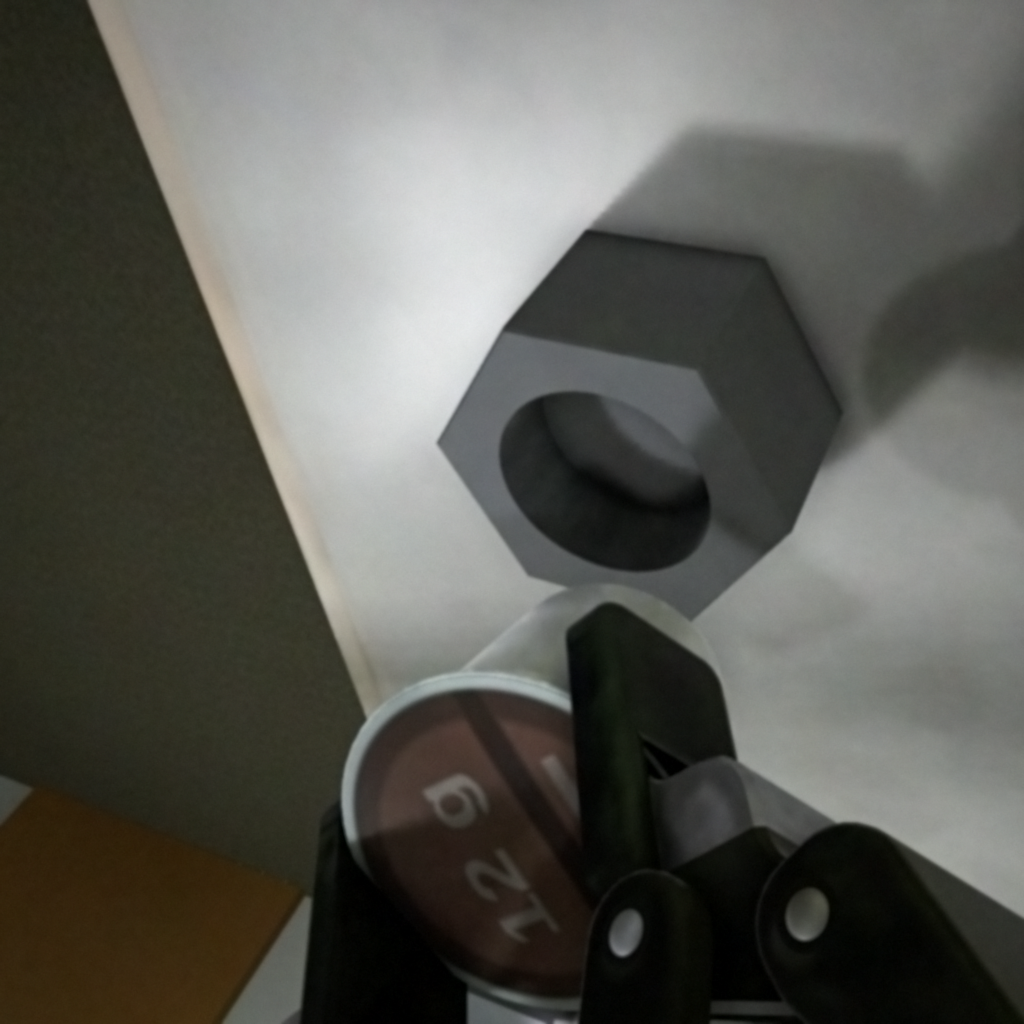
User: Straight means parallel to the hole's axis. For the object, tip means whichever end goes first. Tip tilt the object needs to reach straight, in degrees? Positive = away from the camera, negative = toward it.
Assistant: -23°
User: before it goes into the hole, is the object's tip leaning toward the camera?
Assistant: no
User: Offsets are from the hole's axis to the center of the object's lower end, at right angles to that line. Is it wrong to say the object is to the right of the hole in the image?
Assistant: No
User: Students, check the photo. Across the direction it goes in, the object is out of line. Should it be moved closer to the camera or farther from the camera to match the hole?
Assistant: Closer
